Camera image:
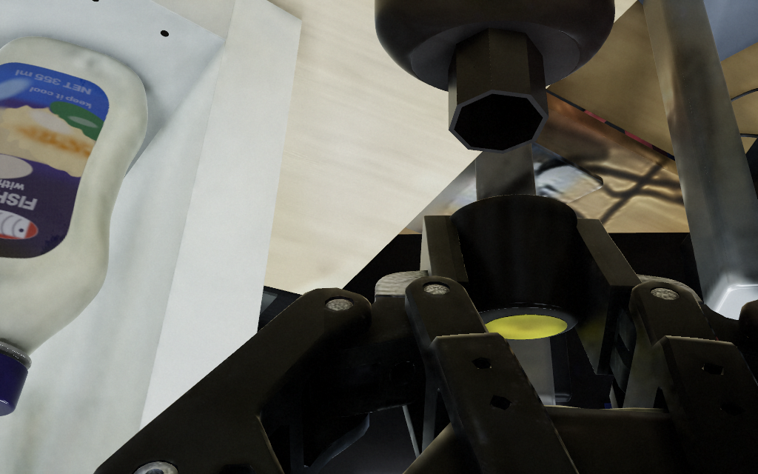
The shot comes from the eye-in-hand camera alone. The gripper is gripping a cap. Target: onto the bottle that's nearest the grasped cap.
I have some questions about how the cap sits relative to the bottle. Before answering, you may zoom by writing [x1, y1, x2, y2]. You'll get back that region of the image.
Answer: [340, 0, 700, 360]
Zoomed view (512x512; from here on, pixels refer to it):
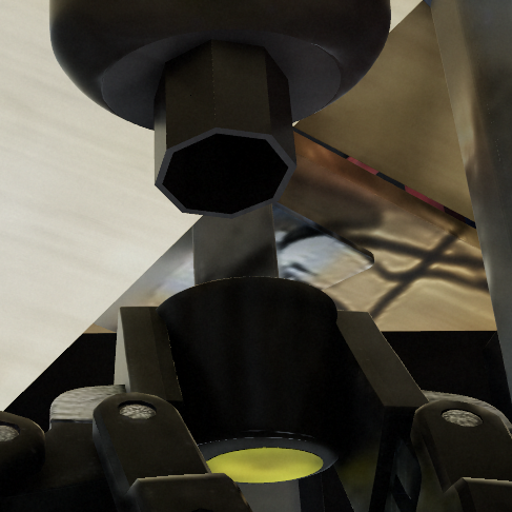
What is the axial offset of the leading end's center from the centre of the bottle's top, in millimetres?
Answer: 29.2
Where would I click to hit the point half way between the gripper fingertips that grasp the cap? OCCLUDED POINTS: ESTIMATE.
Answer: (236, 360)
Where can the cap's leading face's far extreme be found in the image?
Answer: (244, 354)
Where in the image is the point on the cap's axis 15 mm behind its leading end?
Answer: (247, 398)
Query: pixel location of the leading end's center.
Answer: (242, 318)
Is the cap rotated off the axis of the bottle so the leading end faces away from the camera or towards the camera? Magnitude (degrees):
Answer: 7 degrees towards
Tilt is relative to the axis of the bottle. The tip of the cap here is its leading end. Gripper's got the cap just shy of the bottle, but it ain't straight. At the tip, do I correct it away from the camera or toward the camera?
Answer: Away
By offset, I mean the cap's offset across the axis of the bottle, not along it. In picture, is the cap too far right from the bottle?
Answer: Yes
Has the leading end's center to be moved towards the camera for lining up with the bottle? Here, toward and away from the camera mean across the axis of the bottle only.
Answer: yes
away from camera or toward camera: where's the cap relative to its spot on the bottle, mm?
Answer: away from camera, 4.0 mm
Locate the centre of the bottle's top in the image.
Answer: (224, 175)
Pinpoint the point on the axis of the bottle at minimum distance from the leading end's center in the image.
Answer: (231, 306)
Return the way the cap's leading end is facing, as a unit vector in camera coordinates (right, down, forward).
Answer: [0.02, -0.91, 0.42]
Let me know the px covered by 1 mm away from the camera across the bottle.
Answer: 3.5
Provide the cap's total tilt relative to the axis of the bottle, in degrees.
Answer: 7
